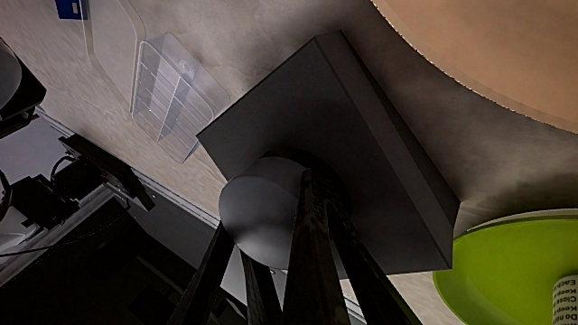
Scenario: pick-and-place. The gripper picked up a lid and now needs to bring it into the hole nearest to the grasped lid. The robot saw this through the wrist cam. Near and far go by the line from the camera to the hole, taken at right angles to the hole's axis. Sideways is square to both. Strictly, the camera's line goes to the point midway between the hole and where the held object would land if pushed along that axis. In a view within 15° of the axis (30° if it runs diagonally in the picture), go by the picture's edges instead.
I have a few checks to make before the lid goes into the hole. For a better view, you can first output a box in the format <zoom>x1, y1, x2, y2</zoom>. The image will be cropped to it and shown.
<zoom>180, 70, 390, 280</zoom>
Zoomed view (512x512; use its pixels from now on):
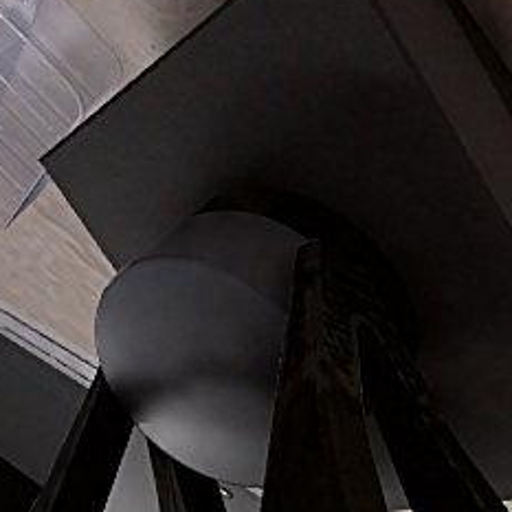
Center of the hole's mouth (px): (285, 311)
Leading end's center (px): (251, 325)
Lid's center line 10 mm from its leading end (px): (227, 354)
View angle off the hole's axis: 44 deg
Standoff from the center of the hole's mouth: 8.2 mm
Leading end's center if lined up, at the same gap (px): (266, 334)
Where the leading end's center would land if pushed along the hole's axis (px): (270, 303)
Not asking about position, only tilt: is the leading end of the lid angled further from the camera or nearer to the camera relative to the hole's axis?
Further
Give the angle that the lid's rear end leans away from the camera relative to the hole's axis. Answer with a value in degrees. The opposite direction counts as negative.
-4
